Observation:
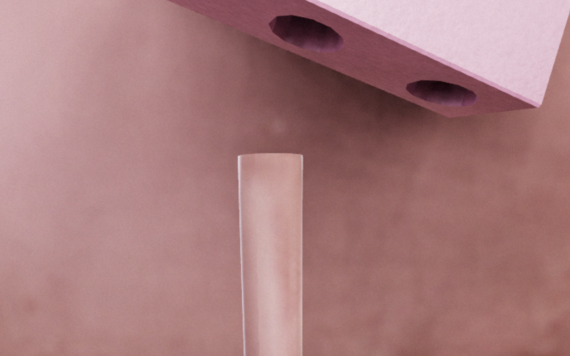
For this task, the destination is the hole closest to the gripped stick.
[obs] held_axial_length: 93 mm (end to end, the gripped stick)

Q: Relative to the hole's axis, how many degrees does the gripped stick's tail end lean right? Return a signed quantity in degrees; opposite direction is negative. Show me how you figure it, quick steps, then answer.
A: Leading end at [270, 155]
30 mm back along its center line: [272, 319]
If it were straight, that would be at [223, 313]
The difference has a component of 48.8 px right
At about 5.46 px/mm, that's 48.8 / 5.46 = 8.9 mm
Its tail end leans asin(8.9 / 30) = 17° that way, so its leading end points left
=> +17
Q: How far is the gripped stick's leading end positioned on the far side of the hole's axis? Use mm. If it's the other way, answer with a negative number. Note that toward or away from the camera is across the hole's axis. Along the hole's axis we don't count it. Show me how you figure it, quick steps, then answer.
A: Leading end at [270, 155], hole at [306, 35]
Gap along the axis ≈ 21.7 mm
Pushed straight in, it lands at [304, 41]
Its miss has a component of 6.6 px farther from the camera
Scale that way ≈ 2.0 px/mm
Offset = 6.6 / 2.0 = 3.3 mm
=> +3.3
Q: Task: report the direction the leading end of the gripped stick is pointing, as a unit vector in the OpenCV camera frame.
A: [-0.01, -1.00, -0.02]
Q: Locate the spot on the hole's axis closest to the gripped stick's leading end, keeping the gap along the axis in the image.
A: [270, 154]
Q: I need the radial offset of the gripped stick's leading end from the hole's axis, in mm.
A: 3.3 mm
